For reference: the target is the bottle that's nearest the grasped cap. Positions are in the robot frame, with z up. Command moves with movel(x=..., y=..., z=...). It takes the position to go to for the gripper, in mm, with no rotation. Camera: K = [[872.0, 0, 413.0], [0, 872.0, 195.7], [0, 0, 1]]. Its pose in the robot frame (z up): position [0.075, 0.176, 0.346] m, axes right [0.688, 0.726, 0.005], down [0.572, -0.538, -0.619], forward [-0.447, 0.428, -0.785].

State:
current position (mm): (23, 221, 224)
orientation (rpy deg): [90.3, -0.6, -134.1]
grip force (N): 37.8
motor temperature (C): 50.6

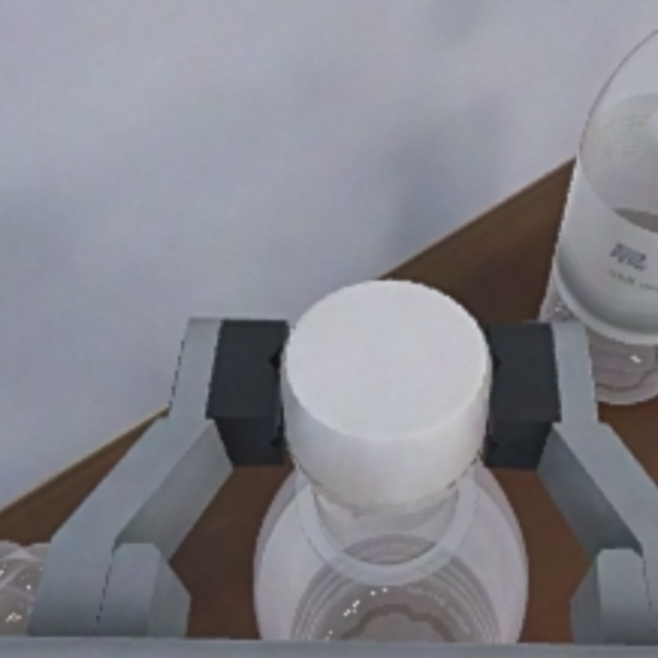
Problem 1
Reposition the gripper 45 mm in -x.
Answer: movel(x=-22, y=221, z=224)
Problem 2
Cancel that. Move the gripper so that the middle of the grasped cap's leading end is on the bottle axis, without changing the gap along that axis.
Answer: movel(x=23, y=221, z=224)
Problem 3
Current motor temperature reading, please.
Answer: 50.6 C
